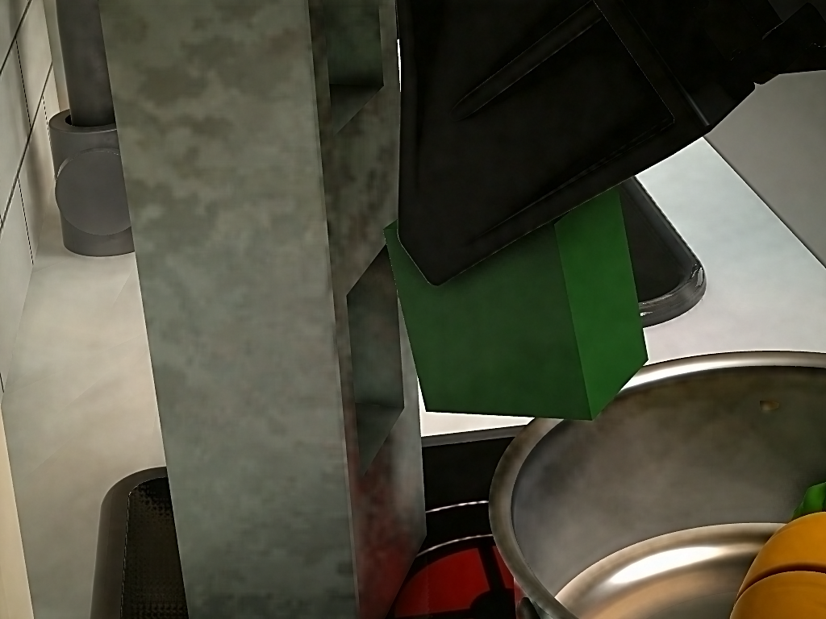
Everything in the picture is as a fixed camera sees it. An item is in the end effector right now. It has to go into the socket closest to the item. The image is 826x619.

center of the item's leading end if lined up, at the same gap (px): (455, 362)
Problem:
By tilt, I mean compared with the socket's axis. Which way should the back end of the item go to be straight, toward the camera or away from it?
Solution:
Away from the camera, by 17°.
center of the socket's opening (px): (377, 355)
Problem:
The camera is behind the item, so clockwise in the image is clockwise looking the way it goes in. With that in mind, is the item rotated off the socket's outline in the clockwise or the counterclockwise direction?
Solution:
It's rotated off in the clockwise direction.
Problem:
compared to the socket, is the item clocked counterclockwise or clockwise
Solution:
clockwise
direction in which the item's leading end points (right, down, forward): [-0.83, -0.01, 0.55]
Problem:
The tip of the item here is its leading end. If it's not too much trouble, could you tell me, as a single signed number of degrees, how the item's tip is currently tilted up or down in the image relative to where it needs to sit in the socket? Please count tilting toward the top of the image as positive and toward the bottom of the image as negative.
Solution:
-3°
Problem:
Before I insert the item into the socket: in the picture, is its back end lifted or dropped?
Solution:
Lifted
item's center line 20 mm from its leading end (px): (525, 295)
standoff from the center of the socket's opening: 17.4 mm
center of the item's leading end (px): (438, 295)
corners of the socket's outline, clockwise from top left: (393, 234), (404, 407), (361, 479), (346, 295)
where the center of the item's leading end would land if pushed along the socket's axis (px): (356, 289)
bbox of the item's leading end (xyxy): [382, 182, 489, 411]
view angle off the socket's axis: 72°
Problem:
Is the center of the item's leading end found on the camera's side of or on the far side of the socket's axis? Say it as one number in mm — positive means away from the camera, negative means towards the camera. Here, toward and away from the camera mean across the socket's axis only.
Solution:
-17.9
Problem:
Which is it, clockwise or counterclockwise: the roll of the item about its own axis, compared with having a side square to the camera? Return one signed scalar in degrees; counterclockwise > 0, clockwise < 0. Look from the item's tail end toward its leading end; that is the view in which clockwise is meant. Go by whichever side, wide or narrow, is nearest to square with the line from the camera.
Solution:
23
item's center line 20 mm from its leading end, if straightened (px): (536, 303)
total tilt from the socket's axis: 18°
